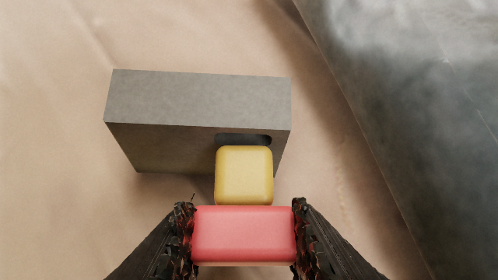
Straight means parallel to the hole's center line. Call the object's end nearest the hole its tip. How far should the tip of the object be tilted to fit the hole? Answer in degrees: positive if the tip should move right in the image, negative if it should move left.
+2°
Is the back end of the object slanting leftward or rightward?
It slants rightward.
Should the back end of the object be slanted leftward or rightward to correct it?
It should be slanted leftward.
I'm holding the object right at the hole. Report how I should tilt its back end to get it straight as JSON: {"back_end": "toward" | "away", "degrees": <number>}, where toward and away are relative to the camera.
{"back_end": "away", "degrees": 4}
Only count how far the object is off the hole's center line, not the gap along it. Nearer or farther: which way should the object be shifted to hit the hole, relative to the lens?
Nearer
